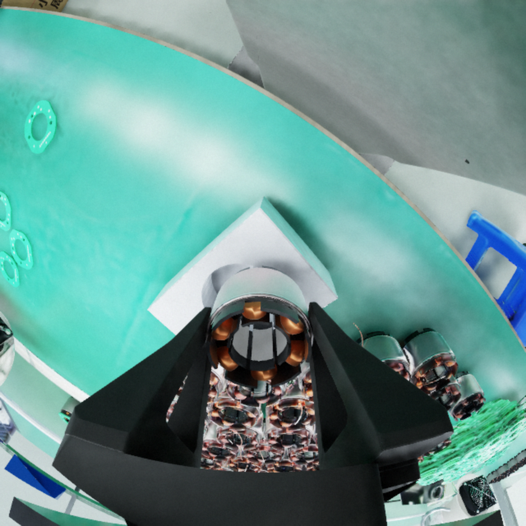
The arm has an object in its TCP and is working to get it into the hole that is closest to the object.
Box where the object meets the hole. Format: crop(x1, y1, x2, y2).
crop(170, 210, 360, 400)
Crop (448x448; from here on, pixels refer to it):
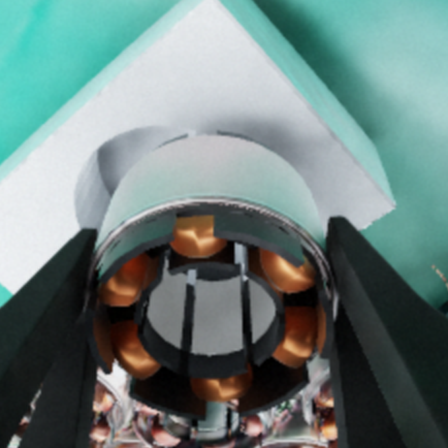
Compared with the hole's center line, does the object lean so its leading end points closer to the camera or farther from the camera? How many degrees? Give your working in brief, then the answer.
Leading end at (213, 217)
30 mm back along its center line: (210, 297)
If it were straight, that would be at (201, 308)
The difference has a component of 11.3 px closer to the camera
At about 4.17 px/mm, that's 11.3 / 4.17 = 2.7 mm
Its back end leans asin(2.7 / 30) = 5° that way, so its leading end points farther from the camera
Answer: Farther, 5°
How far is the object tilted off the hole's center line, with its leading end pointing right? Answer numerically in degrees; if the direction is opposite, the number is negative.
-2
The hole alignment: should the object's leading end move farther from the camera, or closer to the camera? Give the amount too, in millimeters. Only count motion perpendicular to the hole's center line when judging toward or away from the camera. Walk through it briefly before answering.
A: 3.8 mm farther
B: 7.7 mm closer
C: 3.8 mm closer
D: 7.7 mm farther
Leading end at (213, 217), hole at (168, 213)
Gap along the axis ≈ 9.5 mm
Pushed straight in, it lands at (216, 194)
Its miss has a component of 27.4 px closer to the camera
Scale that way ≈ 3.56 px/mm
Offset = 27.4 / 3.56 = 7.7 mm
Answer: D
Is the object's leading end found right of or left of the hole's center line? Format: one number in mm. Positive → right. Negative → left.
10.3
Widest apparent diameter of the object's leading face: 184 px
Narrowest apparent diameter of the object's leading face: 161 px
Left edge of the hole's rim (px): (73, 194)
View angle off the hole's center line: 34°
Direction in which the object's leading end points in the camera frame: [0.01, -0.34, 0.94]
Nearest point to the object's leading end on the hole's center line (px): (162, 236)
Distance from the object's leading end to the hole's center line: 12.9 mm
